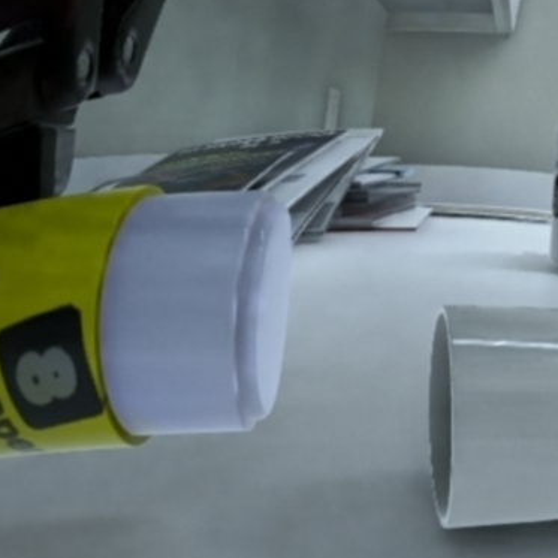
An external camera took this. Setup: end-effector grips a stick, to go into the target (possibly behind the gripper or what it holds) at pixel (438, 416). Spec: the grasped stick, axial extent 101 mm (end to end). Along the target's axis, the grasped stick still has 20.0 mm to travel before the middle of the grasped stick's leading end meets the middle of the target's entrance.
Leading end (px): (275, 310)
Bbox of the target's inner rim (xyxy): [429, 312, 452, 519]
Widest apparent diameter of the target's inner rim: 208 px
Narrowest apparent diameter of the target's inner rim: 23 px
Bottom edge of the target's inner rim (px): (440, 517)
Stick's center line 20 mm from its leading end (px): (115, 317)
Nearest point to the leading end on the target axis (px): (286, 426)
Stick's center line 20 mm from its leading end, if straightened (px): (115, 331)
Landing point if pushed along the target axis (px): (448, 303)

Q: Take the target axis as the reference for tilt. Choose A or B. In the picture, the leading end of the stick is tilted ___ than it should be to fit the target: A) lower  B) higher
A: A

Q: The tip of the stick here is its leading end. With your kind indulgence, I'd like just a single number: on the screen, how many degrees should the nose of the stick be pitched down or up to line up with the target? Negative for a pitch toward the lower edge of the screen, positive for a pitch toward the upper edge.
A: +4°

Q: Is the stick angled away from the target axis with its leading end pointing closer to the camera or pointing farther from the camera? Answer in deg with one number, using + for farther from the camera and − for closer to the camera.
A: +1

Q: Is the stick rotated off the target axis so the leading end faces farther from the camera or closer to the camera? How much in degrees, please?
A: 1° farther

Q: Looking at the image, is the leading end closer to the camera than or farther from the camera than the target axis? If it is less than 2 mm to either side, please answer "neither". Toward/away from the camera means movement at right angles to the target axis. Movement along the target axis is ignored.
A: Closer
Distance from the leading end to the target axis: 16 mm
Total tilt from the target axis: 4°
